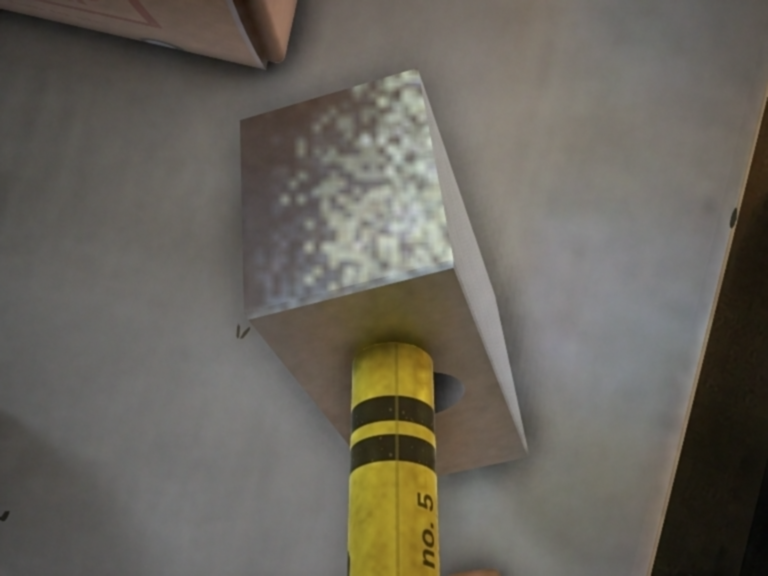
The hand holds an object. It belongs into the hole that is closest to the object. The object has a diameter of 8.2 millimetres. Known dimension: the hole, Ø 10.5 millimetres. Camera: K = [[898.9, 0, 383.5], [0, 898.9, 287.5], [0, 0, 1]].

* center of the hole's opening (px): (417, 395)
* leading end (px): (392, 361)
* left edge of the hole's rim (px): (370, 402)
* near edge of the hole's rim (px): (415, 373)
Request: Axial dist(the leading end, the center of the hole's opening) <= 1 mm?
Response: yes
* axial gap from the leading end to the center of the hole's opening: 0.5 mm
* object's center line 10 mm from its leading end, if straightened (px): (404, 451)
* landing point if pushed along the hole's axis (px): (392, 356)
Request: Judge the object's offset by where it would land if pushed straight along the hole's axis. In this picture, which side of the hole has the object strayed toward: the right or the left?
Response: It has strayed toward the left.
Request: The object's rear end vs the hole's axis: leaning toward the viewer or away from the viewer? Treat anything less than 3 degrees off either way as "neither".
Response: neither
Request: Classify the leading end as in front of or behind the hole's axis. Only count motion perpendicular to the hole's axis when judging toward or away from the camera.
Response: in front
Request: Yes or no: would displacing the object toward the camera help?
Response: No
